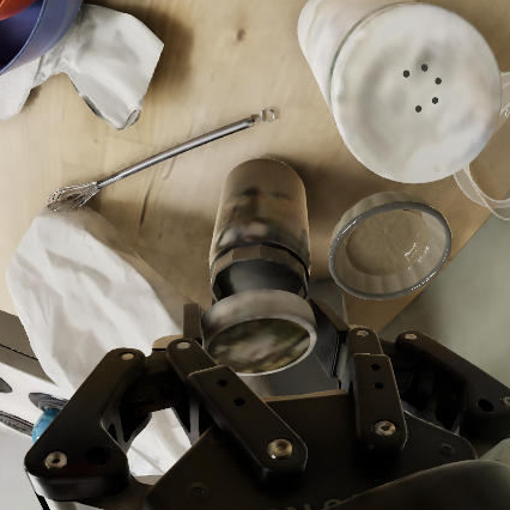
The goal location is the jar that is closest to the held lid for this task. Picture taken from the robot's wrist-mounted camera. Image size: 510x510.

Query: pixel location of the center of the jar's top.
(258, 292)
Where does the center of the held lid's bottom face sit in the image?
(256, 327)
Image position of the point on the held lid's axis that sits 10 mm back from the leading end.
(258, 345)
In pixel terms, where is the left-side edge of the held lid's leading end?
(196, 330)
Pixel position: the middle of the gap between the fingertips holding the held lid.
(253, 317)
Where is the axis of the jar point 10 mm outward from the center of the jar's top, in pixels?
(256, 308)
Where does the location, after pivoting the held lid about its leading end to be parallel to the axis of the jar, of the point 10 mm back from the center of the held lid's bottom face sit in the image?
(254, 345)
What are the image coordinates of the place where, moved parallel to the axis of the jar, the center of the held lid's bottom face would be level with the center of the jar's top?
(259, 294)
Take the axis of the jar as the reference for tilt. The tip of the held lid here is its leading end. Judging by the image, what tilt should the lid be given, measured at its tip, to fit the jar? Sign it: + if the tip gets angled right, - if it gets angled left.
10.9°
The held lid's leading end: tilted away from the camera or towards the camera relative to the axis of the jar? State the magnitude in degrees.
Away, 0.3°
